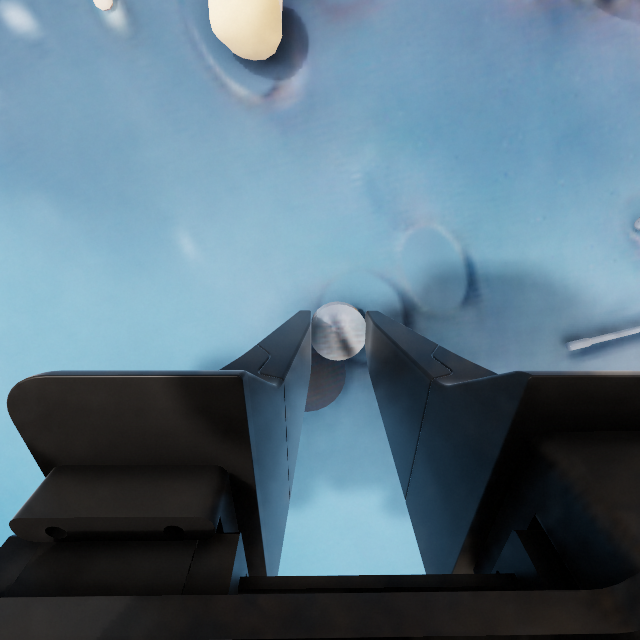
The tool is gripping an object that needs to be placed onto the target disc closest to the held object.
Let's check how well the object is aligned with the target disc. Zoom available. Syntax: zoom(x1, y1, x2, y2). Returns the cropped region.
zoom(180, 190, 500, 510)
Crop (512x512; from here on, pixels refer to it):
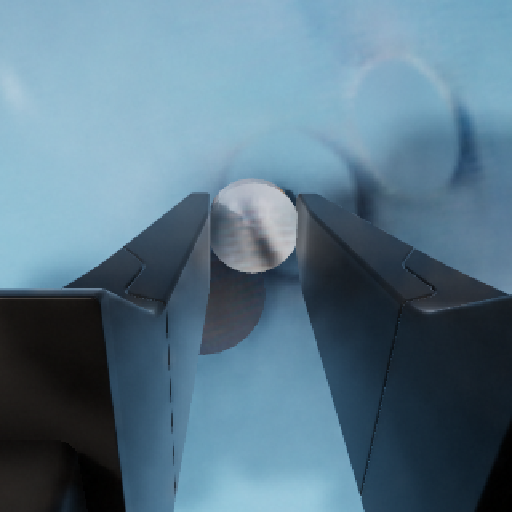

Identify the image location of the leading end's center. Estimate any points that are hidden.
(251, 221)

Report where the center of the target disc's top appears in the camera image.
(202, 295)

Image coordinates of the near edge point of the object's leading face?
(246, 178)

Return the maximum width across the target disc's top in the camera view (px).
127

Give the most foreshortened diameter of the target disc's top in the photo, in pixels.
120

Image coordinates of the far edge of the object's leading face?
(256, 263)

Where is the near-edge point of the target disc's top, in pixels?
(193, 234)

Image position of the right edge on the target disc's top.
(265, 287)

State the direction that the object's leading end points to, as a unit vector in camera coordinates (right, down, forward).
[-0.02, -0.23, 0.97]

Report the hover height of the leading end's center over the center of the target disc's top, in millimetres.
2

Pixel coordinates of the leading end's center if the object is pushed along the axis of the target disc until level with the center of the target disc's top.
(250, 220)

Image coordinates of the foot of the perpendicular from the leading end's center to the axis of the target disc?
(202, 298)

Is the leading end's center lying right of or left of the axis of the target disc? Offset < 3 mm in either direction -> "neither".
right

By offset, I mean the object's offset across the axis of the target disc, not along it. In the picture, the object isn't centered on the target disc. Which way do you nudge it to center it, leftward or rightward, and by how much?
Leftward, 14 mm

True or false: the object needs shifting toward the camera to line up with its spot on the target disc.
False

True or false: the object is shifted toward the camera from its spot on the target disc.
True
